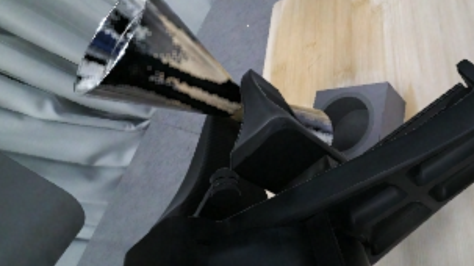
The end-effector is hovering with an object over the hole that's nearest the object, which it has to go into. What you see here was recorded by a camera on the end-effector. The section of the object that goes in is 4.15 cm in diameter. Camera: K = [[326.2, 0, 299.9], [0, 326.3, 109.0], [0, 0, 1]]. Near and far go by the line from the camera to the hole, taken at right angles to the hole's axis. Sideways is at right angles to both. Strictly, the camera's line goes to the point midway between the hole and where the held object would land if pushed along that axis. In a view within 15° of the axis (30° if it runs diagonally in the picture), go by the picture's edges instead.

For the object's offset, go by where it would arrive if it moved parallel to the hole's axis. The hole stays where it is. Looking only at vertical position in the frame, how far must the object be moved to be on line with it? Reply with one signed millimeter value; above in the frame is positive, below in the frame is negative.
+23.3 mm

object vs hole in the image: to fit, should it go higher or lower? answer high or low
high

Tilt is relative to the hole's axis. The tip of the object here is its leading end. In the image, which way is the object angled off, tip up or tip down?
Tip up

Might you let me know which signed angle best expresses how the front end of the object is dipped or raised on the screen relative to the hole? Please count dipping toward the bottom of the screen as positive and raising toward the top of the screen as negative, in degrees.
-2°

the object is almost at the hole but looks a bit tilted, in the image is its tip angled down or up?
its tip is angled up.

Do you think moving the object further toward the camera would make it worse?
Yes
